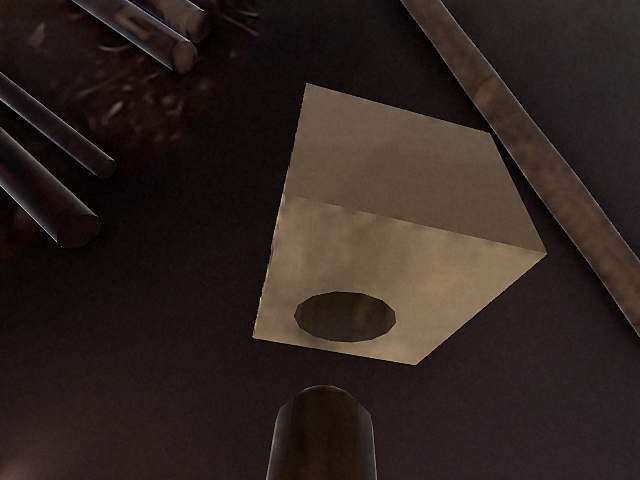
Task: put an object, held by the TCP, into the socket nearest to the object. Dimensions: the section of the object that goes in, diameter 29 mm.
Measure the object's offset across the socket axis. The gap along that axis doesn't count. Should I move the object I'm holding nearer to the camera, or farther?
I should move it nearer.
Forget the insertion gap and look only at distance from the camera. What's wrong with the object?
Too far from the camera.
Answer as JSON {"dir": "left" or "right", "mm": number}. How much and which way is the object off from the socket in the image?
{"dir": "left", "mm": 5.2}
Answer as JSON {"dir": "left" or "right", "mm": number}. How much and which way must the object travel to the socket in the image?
{"dir": "right", "mm": 5.2}
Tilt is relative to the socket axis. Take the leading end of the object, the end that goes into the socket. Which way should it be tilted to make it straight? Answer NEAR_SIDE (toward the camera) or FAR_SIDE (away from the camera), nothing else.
NEAR_SIDE
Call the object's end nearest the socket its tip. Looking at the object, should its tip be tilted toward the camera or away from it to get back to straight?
toward
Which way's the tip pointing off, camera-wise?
Away from the camera.
